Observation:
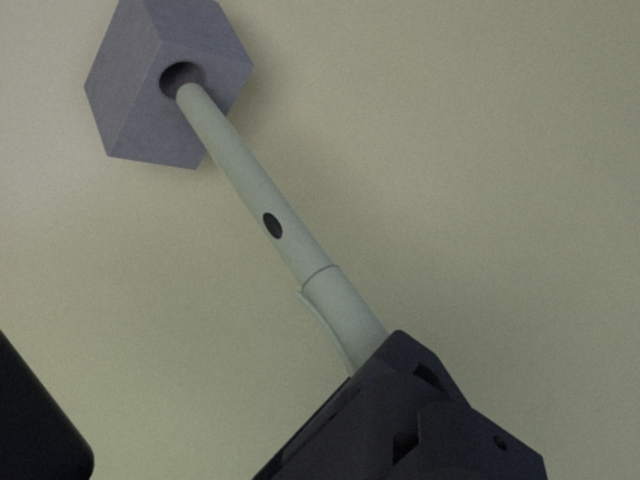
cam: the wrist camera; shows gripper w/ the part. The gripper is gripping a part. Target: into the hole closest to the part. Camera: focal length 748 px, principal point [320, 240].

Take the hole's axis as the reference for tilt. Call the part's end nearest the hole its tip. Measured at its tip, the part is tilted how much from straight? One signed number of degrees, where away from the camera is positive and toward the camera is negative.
-8°

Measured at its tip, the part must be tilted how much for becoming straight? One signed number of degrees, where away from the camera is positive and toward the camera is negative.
+8°

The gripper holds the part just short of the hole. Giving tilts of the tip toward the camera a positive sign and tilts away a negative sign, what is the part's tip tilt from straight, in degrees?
+8°

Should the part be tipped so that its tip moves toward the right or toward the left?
Its tip should move toward the right.

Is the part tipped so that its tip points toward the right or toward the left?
Its tip points toward the left.

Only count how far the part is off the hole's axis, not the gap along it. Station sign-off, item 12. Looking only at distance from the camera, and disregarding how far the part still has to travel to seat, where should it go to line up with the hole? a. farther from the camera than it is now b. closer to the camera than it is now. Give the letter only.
b

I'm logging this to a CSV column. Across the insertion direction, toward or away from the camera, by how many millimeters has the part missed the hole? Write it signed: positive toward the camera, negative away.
-3
